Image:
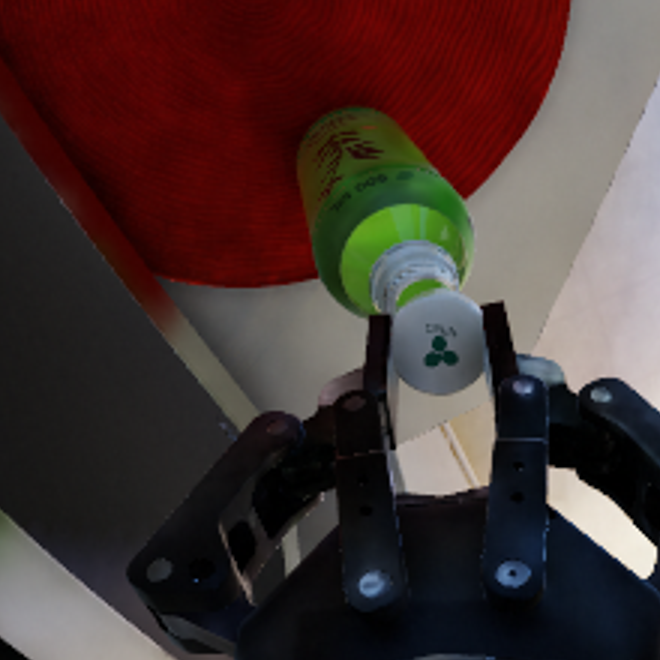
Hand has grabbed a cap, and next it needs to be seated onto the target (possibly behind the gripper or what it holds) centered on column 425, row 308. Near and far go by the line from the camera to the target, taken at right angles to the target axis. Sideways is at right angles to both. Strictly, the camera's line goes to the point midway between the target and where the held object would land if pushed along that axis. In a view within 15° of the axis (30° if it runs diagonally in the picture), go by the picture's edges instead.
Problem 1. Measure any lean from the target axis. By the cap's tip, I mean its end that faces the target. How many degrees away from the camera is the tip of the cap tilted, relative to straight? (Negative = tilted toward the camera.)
22.9°
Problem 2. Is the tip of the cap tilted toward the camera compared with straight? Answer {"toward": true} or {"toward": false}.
{"toward": false}
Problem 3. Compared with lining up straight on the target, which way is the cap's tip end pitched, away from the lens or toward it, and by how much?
Away from the lens, 22.9°
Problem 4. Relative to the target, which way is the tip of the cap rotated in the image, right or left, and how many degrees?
Right, 4.9 degrees
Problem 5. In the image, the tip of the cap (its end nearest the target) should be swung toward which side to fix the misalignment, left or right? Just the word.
left
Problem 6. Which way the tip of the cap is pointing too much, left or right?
It points too much to the right.
